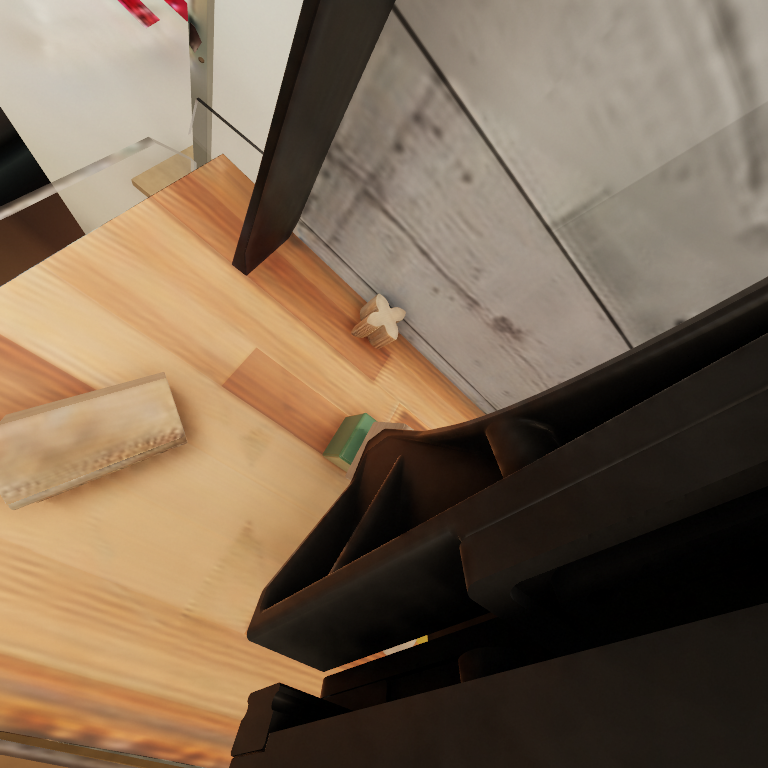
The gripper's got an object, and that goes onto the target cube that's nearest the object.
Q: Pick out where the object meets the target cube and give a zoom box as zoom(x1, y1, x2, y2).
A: zoom(300, 380, 460, 540)
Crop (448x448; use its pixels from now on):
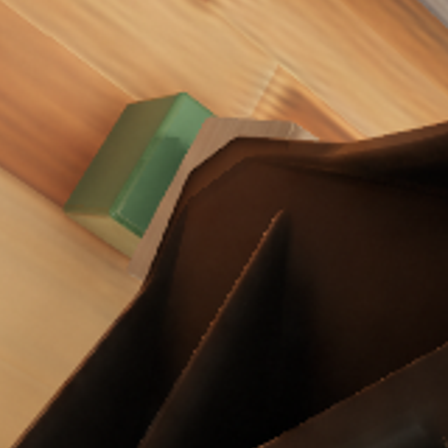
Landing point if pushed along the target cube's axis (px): (178, 224)

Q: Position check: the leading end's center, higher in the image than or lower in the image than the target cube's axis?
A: Lower

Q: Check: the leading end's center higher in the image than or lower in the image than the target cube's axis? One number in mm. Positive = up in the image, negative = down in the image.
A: -7

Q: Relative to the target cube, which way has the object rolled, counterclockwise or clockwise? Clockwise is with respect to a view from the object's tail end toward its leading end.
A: Counterclockwise

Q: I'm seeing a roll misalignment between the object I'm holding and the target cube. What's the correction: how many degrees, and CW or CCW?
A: 4.5° CW

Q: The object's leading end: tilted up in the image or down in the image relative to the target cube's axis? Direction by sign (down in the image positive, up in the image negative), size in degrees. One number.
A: -5.8

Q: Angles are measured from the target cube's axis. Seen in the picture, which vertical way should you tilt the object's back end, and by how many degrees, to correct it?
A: Up, 5.8°

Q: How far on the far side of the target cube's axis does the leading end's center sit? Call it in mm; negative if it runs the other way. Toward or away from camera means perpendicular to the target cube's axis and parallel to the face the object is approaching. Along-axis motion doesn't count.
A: -5

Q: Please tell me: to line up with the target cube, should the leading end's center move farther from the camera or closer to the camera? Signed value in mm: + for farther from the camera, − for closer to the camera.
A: 5

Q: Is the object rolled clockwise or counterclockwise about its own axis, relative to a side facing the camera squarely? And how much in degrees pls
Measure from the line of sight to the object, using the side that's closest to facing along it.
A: 10.4 degrees clockwise

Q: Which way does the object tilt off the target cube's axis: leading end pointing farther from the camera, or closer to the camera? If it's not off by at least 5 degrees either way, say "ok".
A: ok
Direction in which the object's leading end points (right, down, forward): [-0.47, 0.08, 0.88]
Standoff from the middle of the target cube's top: 21 mm
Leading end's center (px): (232, 229)
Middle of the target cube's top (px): (201, 188)
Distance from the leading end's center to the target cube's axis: 9 mm
